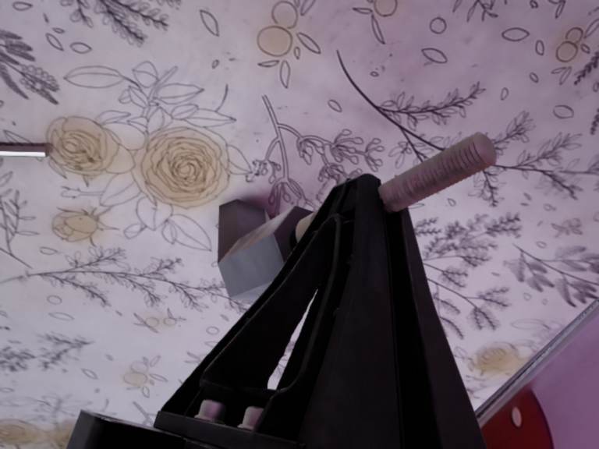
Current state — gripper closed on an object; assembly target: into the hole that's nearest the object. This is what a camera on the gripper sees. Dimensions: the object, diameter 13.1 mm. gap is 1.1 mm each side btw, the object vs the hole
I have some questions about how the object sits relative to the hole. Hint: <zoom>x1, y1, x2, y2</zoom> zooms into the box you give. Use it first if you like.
<zoom>230, 90, 470, 330</zoom>
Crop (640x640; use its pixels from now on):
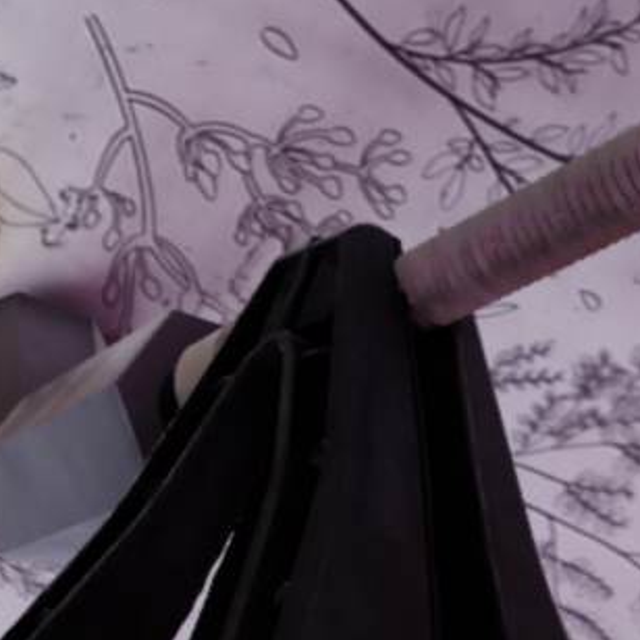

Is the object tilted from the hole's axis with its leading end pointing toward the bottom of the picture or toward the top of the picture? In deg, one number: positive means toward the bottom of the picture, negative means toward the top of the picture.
1

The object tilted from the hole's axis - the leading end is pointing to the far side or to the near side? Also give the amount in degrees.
near side, 8 degrees

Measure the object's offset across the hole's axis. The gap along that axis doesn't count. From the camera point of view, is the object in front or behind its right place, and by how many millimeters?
In front, 4.4 mm
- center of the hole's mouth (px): (213, 412)
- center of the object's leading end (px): (216, 396)
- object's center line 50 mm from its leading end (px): (563, 217)
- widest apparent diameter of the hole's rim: 126 px
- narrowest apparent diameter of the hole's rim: 102 px
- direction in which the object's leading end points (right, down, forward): [-0.60, 0.34, 0.72]
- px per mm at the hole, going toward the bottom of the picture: 8.2
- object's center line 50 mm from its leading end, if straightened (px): (525, 250)
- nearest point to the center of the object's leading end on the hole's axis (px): (250, 395)
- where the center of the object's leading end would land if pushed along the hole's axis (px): (180, 414)
